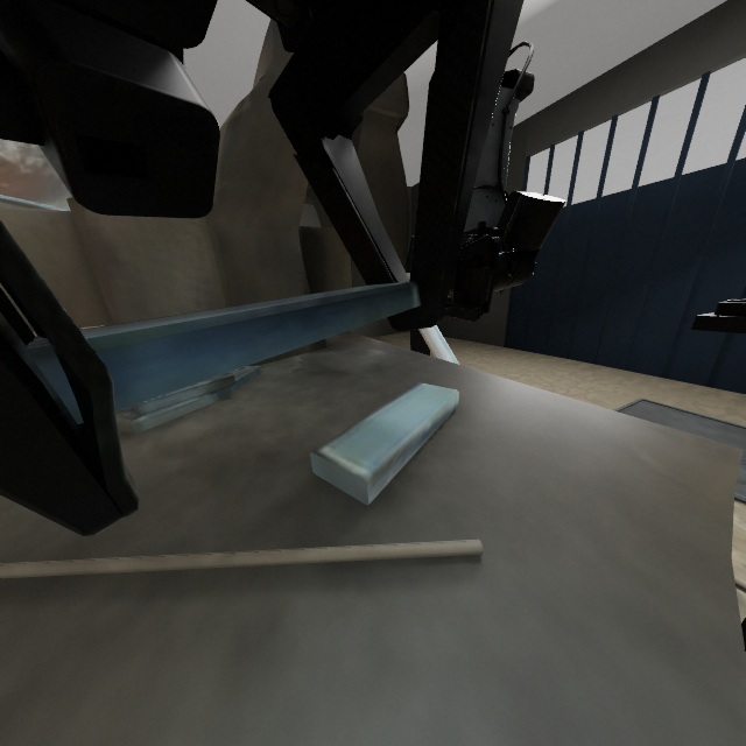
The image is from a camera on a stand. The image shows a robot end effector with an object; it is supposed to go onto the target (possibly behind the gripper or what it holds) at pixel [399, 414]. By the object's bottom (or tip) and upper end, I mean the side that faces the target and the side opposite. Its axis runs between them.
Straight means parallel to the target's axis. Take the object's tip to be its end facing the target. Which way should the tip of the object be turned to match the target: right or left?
Left
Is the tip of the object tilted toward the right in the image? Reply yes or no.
yes
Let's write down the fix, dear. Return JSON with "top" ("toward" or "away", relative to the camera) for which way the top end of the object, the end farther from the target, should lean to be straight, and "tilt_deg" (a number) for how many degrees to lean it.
{"top": "away", "tilt_deg": 3}
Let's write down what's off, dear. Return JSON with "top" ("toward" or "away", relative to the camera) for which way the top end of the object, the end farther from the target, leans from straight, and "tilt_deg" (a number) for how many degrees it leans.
{"top": "toward", "tilt_deg": 3}
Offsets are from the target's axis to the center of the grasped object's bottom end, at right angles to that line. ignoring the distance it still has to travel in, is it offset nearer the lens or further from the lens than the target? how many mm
nearer the lens, 22.7 mm
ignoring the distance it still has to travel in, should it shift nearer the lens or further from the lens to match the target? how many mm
further from the lens, 22.7 mm
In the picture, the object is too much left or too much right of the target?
Too much left
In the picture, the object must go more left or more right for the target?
More right
